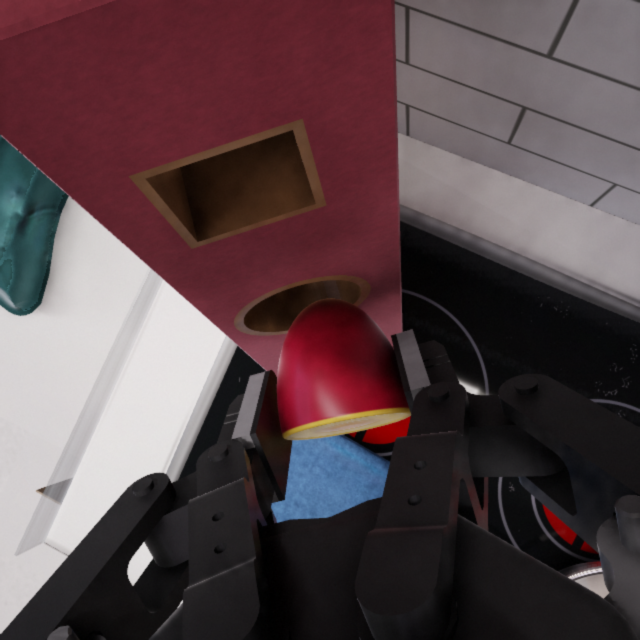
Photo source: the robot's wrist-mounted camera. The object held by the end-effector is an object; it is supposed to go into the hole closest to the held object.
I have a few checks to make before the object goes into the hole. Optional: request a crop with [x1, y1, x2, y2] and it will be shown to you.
[250, 140, 550, 440]
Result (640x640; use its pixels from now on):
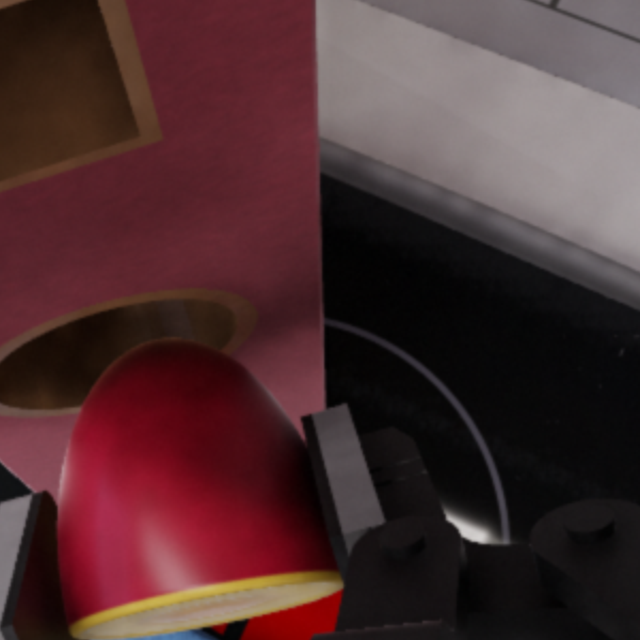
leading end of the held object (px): (157, 343)
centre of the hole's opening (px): (113, 358)
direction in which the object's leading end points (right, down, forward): [-0.18, -0.94, 0.29]
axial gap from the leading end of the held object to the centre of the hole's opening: 0.6 mm
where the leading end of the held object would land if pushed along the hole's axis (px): (156, 339)

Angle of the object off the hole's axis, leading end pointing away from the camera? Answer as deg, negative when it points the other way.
-1

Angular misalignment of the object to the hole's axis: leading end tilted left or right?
right

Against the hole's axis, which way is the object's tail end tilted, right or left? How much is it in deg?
left, 5 deg
